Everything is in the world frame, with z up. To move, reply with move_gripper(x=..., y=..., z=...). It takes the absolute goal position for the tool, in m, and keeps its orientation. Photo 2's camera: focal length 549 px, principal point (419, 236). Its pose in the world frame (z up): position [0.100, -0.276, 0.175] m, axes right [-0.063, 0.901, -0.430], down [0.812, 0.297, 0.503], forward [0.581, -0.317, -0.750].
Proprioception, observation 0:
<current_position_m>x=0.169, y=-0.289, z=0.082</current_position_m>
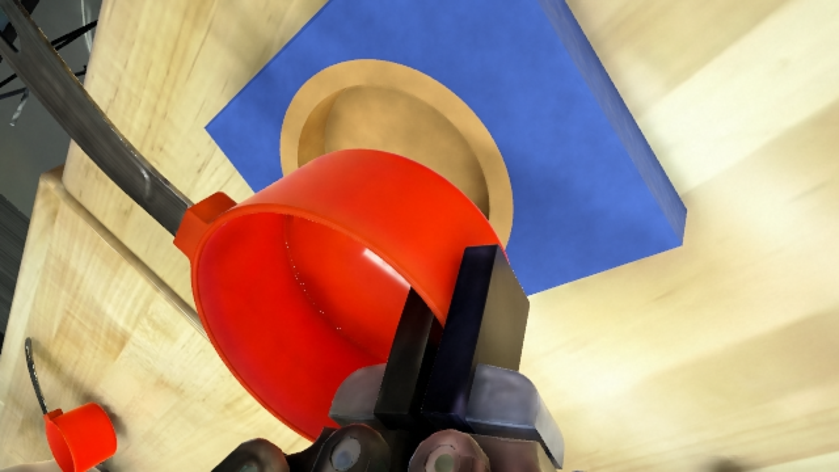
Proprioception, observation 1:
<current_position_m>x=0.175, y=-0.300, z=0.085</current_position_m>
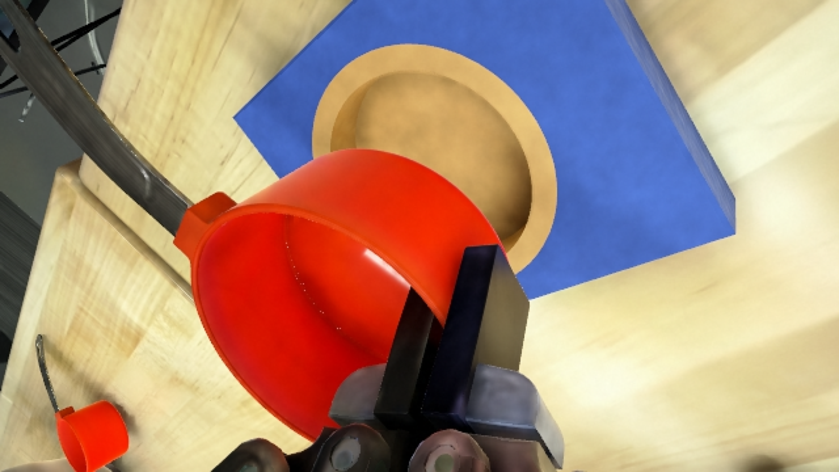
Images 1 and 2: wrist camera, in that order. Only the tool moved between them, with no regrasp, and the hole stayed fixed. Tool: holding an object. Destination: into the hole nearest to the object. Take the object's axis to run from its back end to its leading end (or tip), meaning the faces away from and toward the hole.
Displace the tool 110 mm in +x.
move_gripper(x=0.285, y=-0.300, z=0.085)
